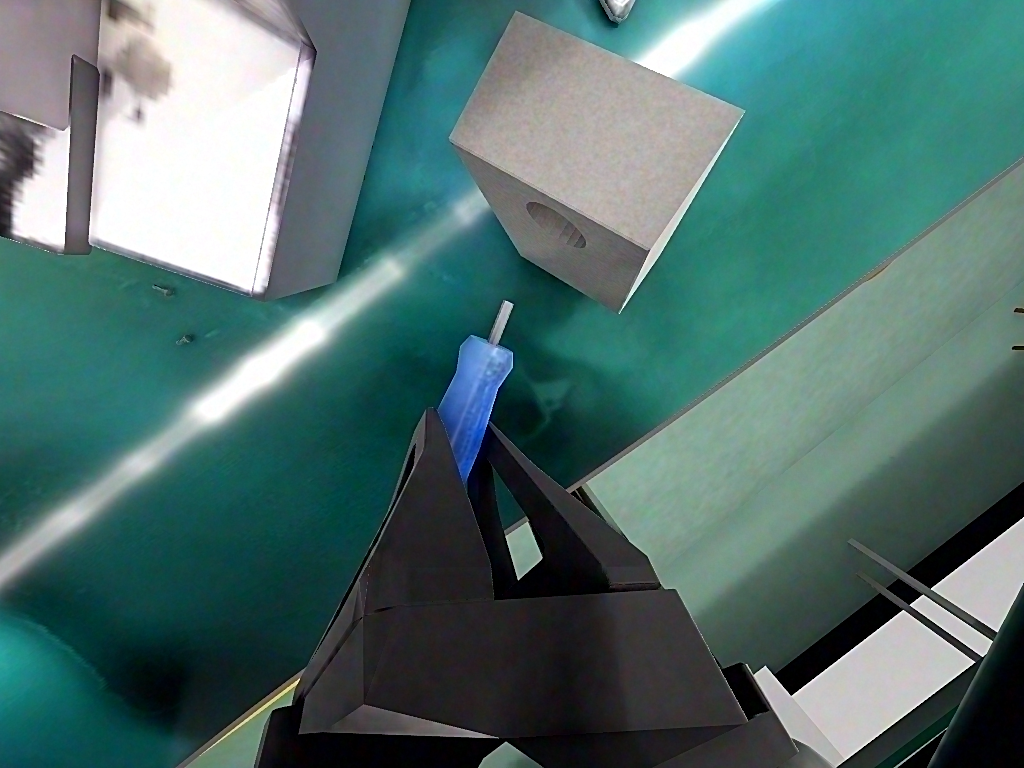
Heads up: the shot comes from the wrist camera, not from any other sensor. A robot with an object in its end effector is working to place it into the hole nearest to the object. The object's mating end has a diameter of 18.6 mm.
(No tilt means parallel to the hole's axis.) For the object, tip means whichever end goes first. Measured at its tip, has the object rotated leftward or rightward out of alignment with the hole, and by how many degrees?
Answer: Leftward, 10.0°
